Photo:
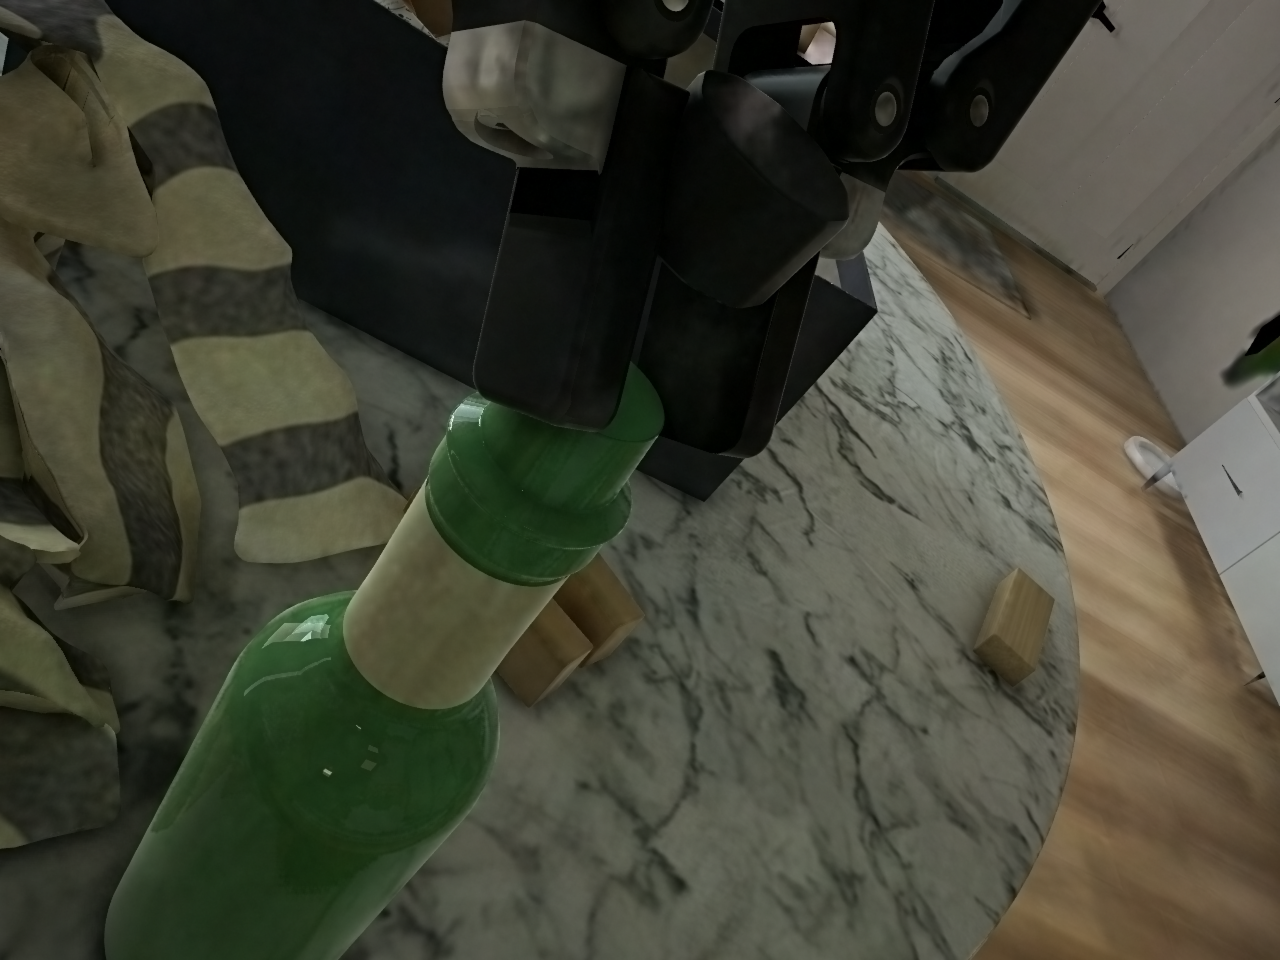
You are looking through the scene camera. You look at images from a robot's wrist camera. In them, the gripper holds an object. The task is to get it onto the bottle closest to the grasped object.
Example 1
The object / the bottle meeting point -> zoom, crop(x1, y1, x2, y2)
crop(410, 90, 910, 590)
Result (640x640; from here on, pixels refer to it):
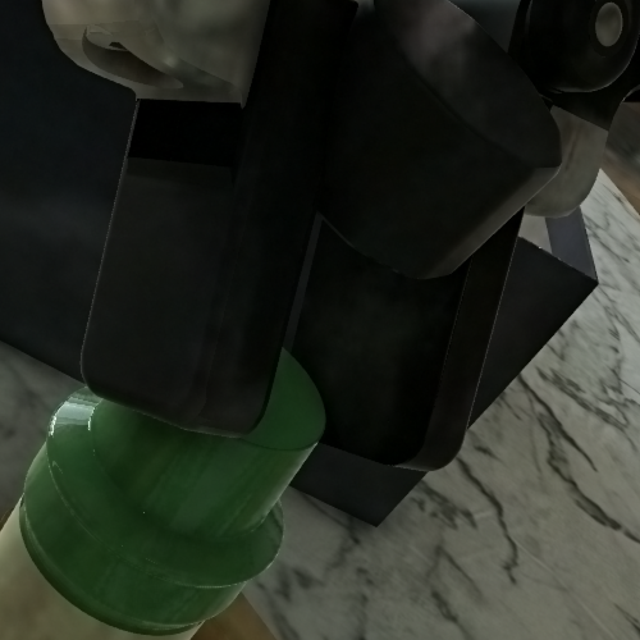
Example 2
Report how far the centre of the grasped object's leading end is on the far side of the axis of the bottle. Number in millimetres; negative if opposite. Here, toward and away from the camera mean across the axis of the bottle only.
3.3
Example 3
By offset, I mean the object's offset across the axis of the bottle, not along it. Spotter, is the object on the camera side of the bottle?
No
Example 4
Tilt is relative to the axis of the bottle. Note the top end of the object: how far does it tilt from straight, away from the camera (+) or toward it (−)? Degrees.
-3°
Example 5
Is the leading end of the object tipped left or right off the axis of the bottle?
left
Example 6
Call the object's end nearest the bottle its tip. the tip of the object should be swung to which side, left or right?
right
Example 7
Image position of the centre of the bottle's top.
(241, 376)
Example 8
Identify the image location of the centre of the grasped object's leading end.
(362, 186)
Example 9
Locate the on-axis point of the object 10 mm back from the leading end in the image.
(435, 108)
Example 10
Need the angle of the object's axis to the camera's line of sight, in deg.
66°
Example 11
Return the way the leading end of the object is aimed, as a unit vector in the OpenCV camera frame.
[-0.61, 0.54, 0.59]
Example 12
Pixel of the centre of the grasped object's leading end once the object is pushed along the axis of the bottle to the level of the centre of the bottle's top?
(244, 357)
